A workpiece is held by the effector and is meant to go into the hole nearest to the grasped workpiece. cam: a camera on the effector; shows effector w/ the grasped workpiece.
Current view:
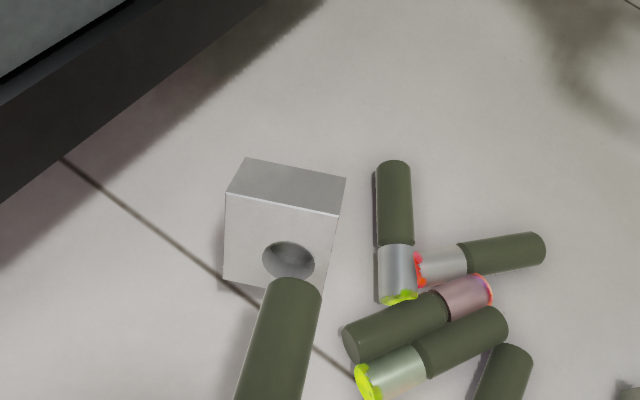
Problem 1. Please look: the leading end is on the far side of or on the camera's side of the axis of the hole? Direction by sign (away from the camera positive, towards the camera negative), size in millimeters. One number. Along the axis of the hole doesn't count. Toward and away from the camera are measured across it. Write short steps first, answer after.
Leading end at (295, 290), hole at (288, 262)
Gap along the axis ≈ 23.1 mm
Pushed straight in, it lands at (306, 247)
Its miss has a component of 18.9 px towards the camera
Scale that way ≈ 1.88 px/mm
Offset = 18.9 / 1.88 = 10.1 mm
=> -10.1
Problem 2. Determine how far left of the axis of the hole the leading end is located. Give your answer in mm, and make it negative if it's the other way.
-5.4
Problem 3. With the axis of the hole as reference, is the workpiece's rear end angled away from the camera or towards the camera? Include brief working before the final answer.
If it were straight, the workpiece would be seen about 47° from end-on
It's seen about 62° from end-on
Its rear end leans 62 - 47 = 15° away from the camera, so its leading end points towards the camera
=> away
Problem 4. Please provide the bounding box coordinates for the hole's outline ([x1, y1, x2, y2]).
[261, 241, 314, 282]
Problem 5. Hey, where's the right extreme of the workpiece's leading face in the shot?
(322, 297)
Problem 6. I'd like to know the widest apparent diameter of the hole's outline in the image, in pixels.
54 px
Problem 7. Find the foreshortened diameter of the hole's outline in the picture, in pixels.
40 px
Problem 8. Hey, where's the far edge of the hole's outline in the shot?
(283, 280)
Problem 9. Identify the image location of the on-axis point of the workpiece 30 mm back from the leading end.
(273, 375)
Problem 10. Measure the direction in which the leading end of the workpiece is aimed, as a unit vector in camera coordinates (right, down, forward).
[0.19, -0.76, 0.63]
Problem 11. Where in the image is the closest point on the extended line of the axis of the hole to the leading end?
(275, 305)
